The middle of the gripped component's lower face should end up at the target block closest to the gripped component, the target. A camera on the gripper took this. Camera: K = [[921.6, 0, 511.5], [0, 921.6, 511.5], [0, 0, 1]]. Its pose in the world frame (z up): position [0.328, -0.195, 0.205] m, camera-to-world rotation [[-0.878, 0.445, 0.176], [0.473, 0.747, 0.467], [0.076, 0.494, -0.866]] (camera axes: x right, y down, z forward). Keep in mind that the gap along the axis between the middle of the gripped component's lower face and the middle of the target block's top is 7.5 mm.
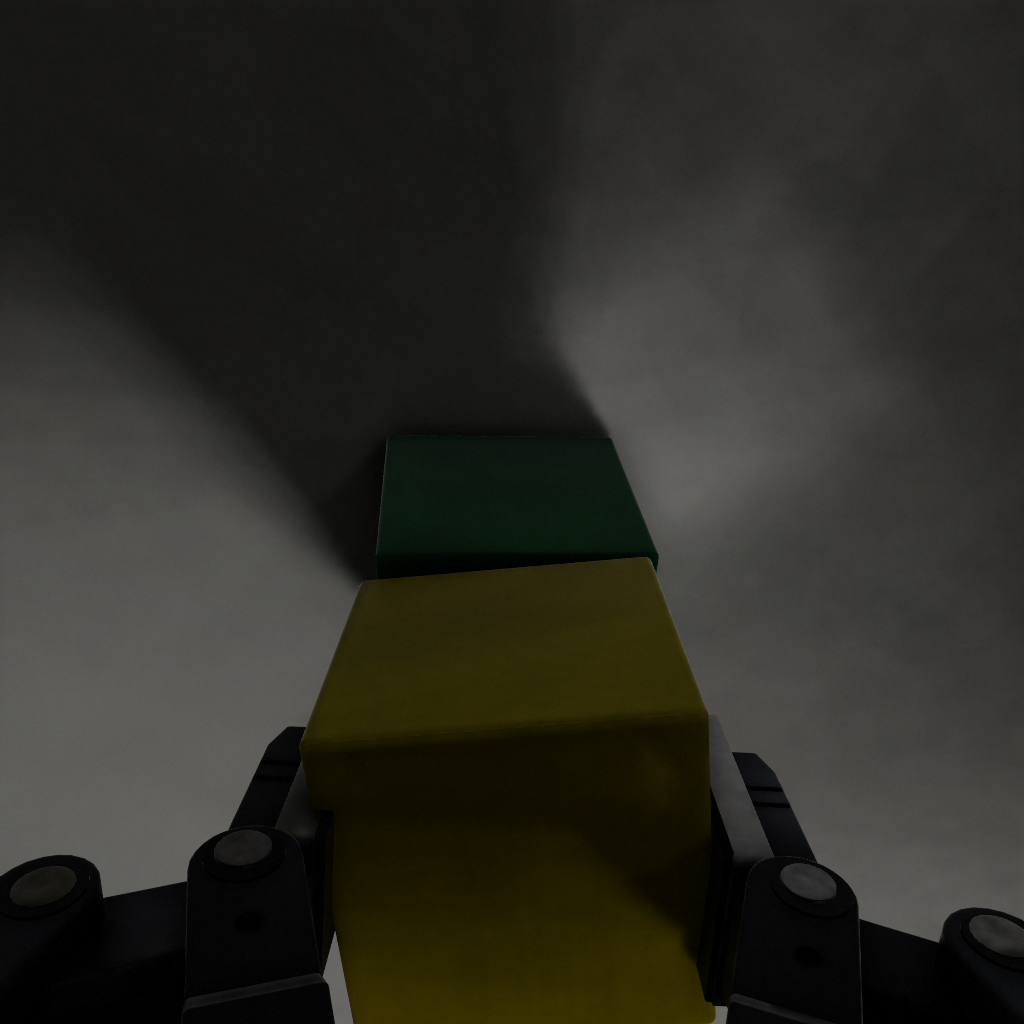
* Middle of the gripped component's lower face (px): [517, 694]
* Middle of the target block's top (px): [512, 668]
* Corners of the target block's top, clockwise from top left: [373, 554], [661, 554], [630, 763], [380, 769]
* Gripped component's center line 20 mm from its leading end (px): [518, 760]
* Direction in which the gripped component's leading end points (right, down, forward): [0.00, -0.33, 0.94]
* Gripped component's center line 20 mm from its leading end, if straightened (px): [527, 777]
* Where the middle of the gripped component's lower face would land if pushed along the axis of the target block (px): [514, 667]
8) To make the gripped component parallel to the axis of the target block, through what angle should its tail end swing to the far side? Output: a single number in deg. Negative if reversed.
10.6
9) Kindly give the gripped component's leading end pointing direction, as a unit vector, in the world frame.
[0.02, 0.19, -0.98]
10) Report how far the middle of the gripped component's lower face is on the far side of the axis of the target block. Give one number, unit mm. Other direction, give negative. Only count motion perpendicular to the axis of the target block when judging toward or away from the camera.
-0.2
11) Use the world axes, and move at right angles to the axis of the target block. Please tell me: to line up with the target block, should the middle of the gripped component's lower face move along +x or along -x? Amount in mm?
0.3 mm +x
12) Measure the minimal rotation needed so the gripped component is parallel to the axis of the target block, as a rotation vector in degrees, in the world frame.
[-11, 1, 0]
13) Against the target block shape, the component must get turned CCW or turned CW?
CW
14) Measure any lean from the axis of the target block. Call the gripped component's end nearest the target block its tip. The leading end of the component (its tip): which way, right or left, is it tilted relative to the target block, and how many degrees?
Right, 3.3°
